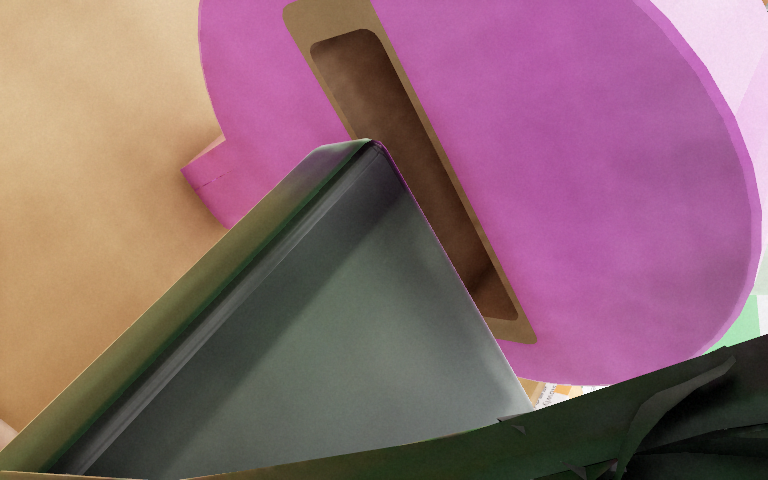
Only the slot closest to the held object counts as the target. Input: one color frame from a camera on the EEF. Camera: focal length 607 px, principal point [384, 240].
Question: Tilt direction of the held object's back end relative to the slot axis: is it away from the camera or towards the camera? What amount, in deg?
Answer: 0 degrees
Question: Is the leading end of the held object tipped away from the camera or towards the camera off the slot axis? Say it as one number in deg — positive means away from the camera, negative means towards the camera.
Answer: 0
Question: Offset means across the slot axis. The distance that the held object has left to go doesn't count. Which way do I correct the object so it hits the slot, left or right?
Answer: left
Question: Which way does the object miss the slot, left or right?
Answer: right
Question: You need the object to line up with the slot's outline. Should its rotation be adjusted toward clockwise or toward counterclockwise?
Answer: It should be adjusted toward clockwise.
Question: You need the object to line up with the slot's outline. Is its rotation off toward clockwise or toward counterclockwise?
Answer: It's off toward counterclockwise.
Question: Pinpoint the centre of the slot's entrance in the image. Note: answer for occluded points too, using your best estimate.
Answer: [423, 196]
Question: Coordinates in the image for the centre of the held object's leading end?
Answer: [441, 288]
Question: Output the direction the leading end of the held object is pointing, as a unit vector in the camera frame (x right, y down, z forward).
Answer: [0.55, -0.66, 0.52]
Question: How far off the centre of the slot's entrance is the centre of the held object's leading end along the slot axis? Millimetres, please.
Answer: 17.4 mm
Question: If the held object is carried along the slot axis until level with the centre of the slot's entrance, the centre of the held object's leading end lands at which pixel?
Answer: [478, 234]
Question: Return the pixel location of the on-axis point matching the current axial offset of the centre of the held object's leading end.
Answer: [382, 248]
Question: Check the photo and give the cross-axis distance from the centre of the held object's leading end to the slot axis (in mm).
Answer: 15.2 mm
